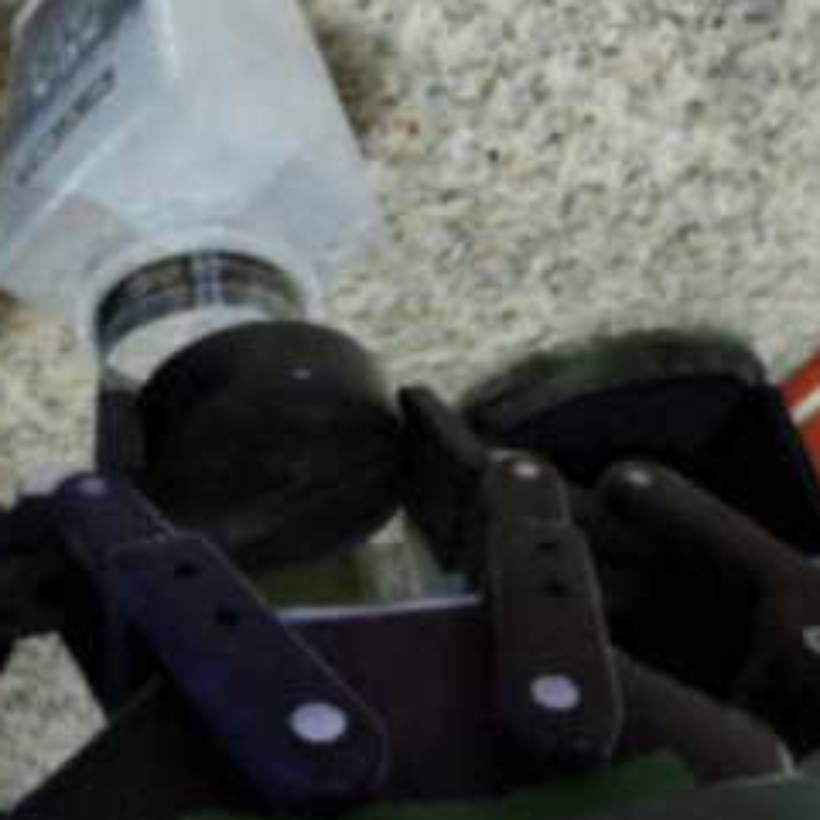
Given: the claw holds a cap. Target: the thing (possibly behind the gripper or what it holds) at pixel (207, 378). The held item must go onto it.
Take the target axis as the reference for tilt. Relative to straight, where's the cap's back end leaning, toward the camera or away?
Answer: It's leaning toward the camera.
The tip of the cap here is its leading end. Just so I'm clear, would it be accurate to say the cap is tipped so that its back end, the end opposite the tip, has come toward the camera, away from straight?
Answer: Yes
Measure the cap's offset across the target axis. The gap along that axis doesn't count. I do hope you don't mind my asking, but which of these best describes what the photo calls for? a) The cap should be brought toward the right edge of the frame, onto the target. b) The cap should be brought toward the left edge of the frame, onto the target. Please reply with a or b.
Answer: b
